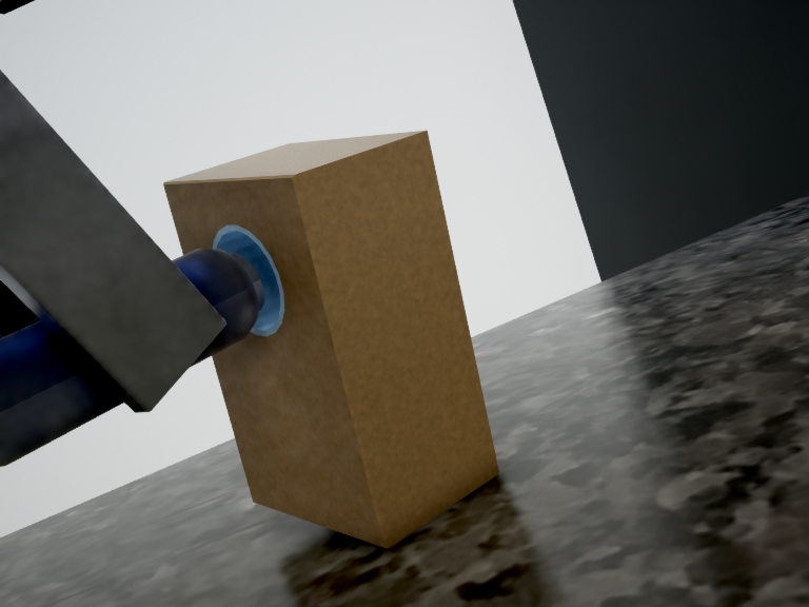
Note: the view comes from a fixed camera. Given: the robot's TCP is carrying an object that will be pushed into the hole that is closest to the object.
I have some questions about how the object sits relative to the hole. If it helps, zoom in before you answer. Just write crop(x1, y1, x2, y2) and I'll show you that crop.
crop(0, 110, 420, 530)
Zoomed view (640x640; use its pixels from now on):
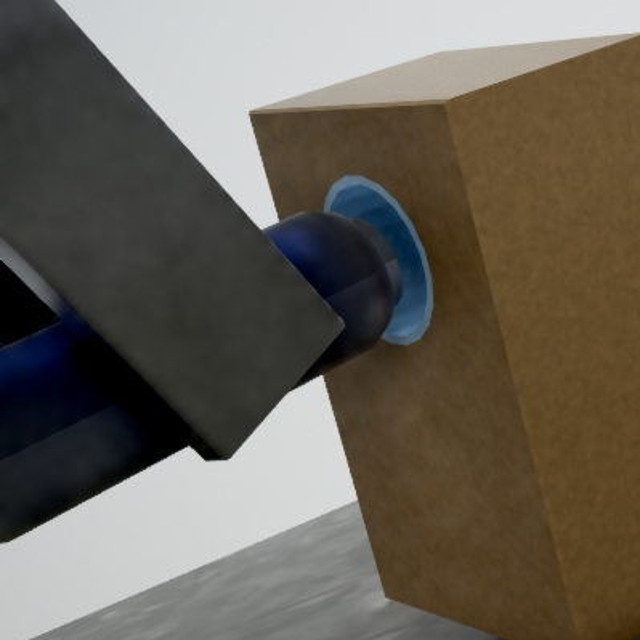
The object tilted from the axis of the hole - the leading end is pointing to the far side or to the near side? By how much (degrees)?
1.4° to the near side
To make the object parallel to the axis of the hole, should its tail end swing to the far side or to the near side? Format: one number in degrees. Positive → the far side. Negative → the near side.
-1.4
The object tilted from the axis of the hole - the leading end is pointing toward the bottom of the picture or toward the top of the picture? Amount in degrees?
3.8° up
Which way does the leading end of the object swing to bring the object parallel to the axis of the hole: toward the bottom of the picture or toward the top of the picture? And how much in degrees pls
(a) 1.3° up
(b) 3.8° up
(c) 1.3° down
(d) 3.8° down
d
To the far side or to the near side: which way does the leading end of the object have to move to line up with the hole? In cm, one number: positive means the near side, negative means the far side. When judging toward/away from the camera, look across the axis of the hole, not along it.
+0.06
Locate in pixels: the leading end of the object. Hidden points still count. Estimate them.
(371, 263)
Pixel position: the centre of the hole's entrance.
(376, 261)
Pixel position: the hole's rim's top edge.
(345, 186)
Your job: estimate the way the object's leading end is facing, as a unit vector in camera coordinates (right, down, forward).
[0.70, -0.40, 0.60]
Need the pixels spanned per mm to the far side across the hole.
3.7
